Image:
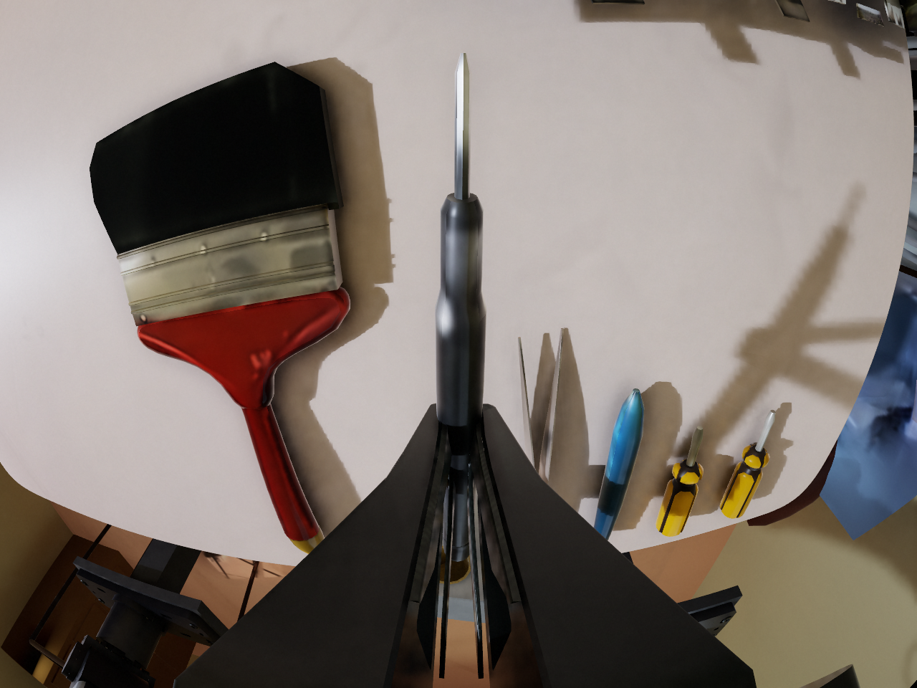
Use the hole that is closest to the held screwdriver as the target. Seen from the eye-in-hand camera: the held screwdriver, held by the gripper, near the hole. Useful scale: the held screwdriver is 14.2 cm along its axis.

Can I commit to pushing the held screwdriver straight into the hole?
No. Tilt the held screwdriver's back end 2 degrees left and 13 degrees away from the camera, pivoting on its leading end. Move the held screwdriver 0.4 cm left and 0.2 cm toward the camera. Then slide it straight in.
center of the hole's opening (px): x=449, y=564
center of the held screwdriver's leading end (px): x=457, y=548
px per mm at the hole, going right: 2.8
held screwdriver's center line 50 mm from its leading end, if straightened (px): x=447, y=442
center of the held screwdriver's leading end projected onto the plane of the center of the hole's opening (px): x=458, y=558
